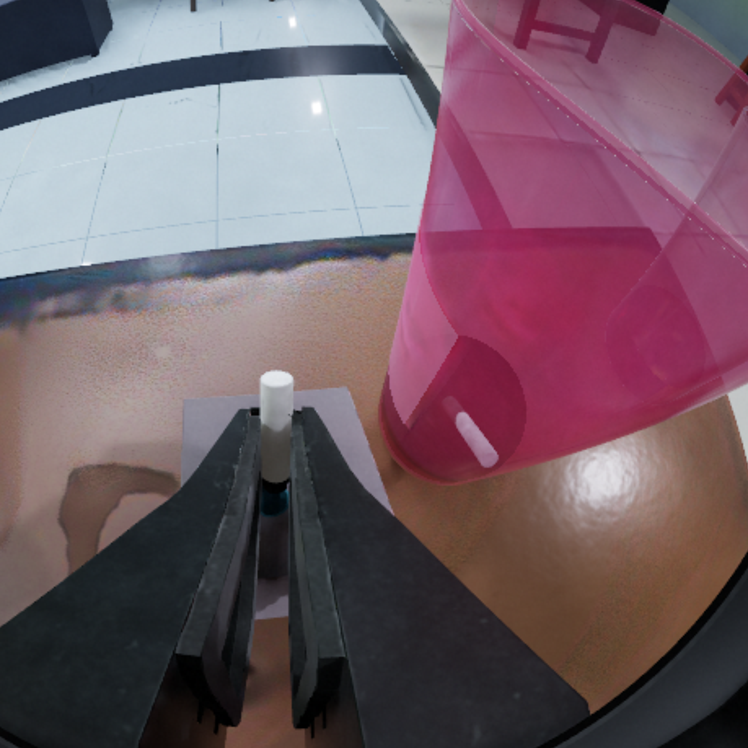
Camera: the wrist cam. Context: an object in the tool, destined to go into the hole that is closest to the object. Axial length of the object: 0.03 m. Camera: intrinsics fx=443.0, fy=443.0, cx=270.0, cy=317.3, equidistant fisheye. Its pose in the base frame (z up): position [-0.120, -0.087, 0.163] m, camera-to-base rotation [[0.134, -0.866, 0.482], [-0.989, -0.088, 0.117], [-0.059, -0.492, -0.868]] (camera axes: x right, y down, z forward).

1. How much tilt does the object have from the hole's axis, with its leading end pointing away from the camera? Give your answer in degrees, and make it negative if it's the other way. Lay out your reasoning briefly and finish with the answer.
If it were straight, the object would be seen about 34° from end-on
It's seen about 47° from end-on
Its tail end leans 47 - 34 = 13° farther from the camera, so its leading end points closer to the camera
Answer: -13
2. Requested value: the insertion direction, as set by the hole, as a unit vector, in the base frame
[-0.46, 0.00, -0.89]
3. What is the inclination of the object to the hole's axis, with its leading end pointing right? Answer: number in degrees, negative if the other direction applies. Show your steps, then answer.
Leading end at (274, 490)
30 mm back along its center line: (276, 378)
If it were straight, that would be at (277, 398)
The difference has a component of 1.5 px left
At about 5.25 px/mm, that's 1.5 / 5.25 = 0.3 mm
Its tail end leans asin(0.3 / 30) = 1° that way, so its leading end points right
Answer: 1
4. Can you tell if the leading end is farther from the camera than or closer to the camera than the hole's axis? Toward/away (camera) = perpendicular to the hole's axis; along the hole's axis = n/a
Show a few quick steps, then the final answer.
Leading end at (274, 490), hole at (272, 500)
Gap along the axis ≈ 7.0 mm
Pushed straight in, it lands at (274, 506)
Its miss has a component of 6.0 px closer to the camera
Scale that way ≈ 3.35 px/mm
Offset = 6.0 / 3.35 = 1.8 mm
Answer: Closer
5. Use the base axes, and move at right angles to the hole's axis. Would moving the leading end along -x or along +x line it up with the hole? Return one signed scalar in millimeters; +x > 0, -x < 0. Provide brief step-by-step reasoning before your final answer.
Move right ≈ -0.5 mm, along [0.11, -0.99, -0.06]
Move farther from the camera ≈ 1.8 mm, along [0.88, 0.12, -0.46]
x: -0.5 × 0.11 + 1.8 × 0.88 = 1.5 mm
Answer: 1.5
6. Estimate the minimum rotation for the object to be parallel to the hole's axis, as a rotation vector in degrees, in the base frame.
[2, -13, -1]
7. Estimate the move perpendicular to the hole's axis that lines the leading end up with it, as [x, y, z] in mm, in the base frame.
[1.5, 0.7, -0.8]
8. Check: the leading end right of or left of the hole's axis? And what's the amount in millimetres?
Right, 0.5 mm
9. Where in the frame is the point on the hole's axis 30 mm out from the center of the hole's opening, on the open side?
(274, 418)
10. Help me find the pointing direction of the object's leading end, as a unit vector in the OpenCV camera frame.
[0.00, 0.94, 0.35]
